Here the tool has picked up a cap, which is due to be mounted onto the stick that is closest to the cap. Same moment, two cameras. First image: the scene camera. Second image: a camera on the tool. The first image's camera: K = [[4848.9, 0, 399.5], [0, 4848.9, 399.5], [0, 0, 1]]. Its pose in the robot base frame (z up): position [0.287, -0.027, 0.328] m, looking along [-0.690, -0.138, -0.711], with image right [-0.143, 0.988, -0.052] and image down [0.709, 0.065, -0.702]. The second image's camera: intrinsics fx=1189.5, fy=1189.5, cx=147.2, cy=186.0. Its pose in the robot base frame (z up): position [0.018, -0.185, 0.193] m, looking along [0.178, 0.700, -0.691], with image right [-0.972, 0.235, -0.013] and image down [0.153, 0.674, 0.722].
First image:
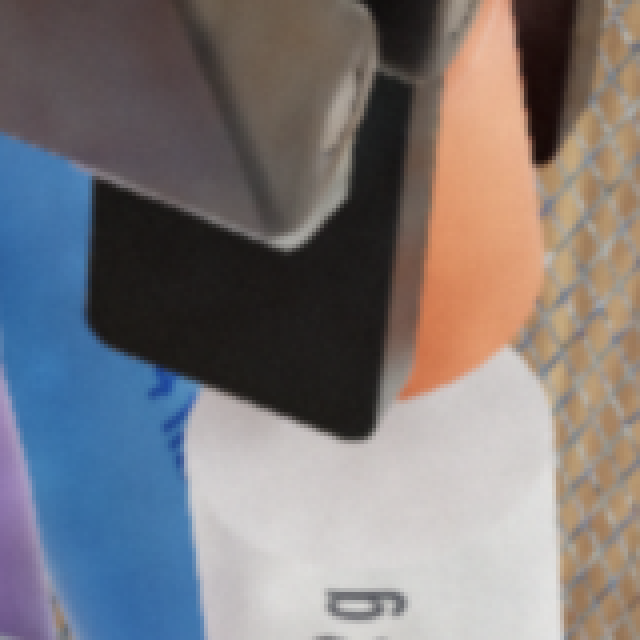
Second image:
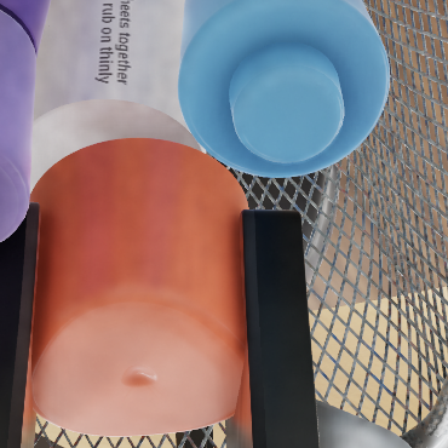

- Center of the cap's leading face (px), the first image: [346, 276]
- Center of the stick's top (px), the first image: [368, 432]
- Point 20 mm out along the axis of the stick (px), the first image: [351, 227]
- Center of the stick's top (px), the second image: [107, 172]
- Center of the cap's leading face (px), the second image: [137, 219]
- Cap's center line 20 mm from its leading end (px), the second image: [138, 345]
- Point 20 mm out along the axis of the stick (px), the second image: [102, 289]
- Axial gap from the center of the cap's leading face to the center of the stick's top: 0.0108 m
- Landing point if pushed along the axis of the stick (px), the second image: [139, 158]
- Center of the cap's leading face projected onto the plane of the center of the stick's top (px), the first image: [355, 384]

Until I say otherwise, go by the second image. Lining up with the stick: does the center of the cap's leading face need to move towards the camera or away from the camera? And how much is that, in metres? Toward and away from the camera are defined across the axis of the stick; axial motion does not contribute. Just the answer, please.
Away, 0.0028 m

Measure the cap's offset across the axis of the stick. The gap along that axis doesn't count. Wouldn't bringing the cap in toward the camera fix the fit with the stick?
No

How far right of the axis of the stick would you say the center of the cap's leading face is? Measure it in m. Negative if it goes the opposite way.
0.0040

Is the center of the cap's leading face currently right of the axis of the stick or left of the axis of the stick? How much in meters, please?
Right, 0.0040 m

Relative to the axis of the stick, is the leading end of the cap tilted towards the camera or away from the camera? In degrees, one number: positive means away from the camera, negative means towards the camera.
2.2

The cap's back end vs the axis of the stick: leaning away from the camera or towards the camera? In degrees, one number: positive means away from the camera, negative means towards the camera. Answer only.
-2.2

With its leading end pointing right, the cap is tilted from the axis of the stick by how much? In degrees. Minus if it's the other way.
-1.4
